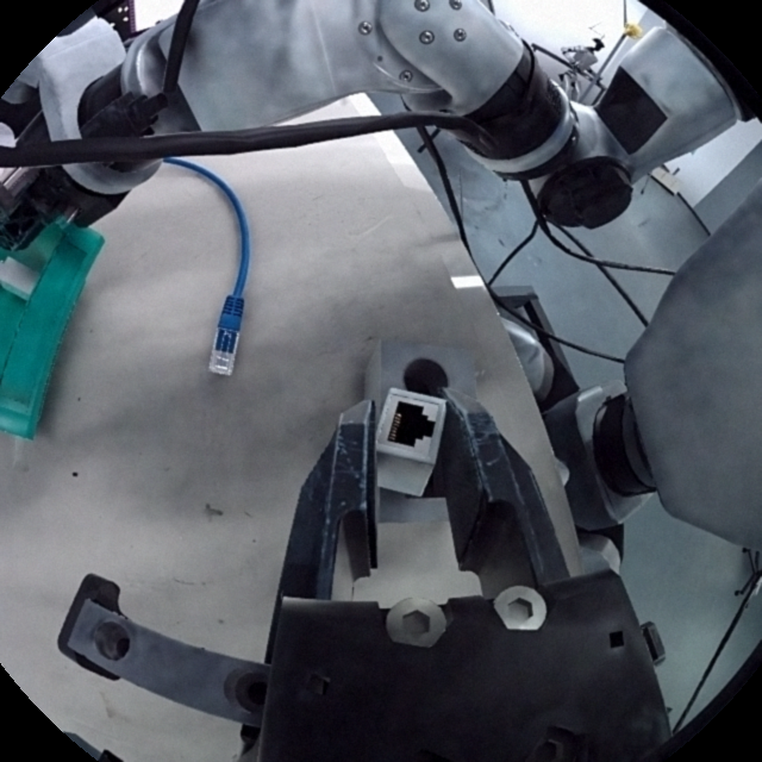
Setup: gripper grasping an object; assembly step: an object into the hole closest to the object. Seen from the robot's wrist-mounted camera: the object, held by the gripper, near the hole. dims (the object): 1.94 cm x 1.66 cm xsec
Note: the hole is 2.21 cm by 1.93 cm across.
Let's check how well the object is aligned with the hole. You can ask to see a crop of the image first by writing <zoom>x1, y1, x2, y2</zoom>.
<zoom>300, 360, 490, 550</zoom>
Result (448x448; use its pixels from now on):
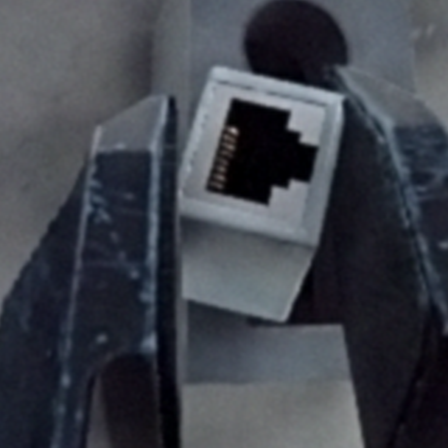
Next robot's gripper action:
Swing the object's back end 16° down in the image and 9° away from the camera, pivoting on its leading end. Twist it 16° counterclockwise, as seen from its back end. Shift the object 3.8 mm down in the image and 10.9 mm away from the camera. Then push it straight in.
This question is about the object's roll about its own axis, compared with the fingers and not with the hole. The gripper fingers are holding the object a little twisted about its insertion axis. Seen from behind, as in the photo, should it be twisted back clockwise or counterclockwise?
Counterclockwise
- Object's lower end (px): [245, 250]
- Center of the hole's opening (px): [304, 258]
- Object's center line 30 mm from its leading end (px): [258, 169]
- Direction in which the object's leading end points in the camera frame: [0.01, 0.55, 0.84]
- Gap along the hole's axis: 5.7 mm
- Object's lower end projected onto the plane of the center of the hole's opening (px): [235, 254]
